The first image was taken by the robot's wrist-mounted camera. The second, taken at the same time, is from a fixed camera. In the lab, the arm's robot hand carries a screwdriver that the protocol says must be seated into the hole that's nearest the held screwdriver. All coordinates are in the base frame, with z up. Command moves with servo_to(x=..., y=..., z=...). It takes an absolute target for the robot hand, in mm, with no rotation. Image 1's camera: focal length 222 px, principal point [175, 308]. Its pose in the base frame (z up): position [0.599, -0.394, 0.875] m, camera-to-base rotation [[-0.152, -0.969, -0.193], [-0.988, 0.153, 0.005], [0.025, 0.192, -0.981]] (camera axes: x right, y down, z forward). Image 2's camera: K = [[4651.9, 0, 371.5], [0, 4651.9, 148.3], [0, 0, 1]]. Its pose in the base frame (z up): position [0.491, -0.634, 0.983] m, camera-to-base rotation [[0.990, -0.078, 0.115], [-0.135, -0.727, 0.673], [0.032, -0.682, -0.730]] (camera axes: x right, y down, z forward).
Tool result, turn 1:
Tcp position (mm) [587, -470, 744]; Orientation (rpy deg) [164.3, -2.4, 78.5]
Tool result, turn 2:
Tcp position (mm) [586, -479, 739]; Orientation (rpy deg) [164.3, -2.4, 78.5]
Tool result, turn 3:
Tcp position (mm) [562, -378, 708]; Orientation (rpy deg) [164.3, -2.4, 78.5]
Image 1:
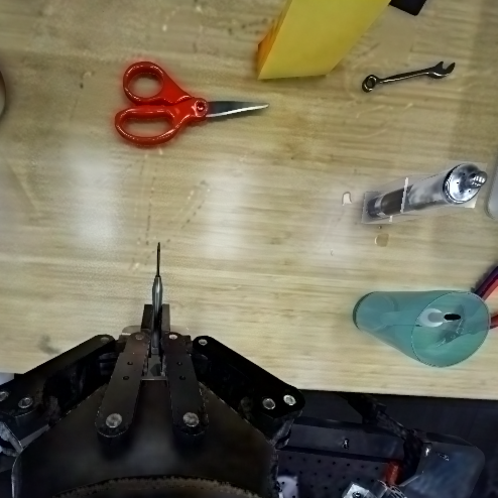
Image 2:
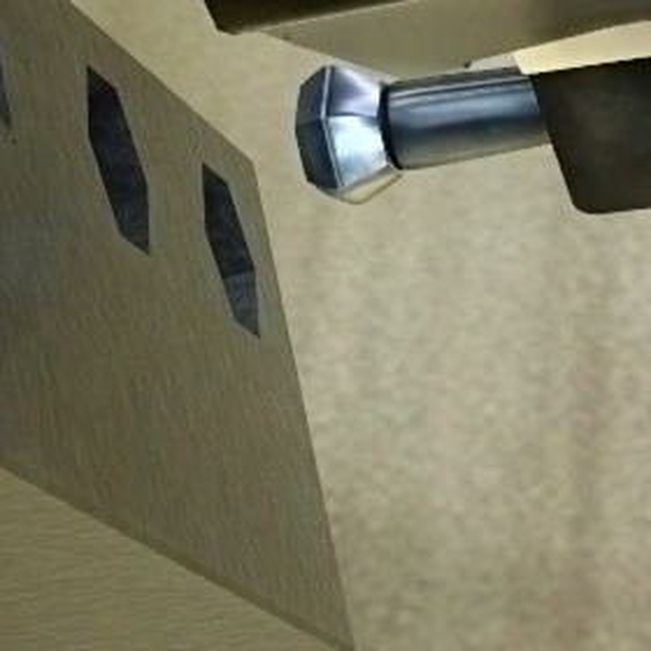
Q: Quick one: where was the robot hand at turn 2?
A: [586, -479, 739]
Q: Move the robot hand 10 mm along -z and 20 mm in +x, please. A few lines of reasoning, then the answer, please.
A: Now at [562, -378, 708]
Move by [20, 0, -10]
x: 562 + 20 = 582
y: -378 + 0 = -378
z: 708 - 10 = 698
Final answer: servo_to(x=582, y=-378, z=698)
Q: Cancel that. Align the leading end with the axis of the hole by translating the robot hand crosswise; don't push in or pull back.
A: servo_to(x=560, y=-379, z=713)
